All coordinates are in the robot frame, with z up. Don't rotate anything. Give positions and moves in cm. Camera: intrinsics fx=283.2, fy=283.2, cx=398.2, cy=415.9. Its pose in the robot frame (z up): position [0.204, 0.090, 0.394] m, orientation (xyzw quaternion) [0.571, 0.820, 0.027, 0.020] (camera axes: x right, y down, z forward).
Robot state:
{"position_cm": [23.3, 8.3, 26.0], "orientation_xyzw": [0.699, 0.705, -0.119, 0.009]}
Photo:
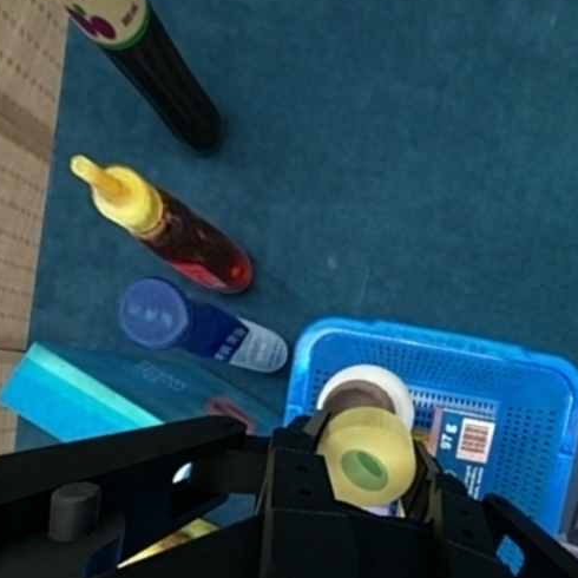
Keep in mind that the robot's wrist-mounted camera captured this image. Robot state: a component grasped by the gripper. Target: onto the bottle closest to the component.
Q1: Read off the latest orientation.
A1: [0.699, 0.705, -0.119, 0.009]
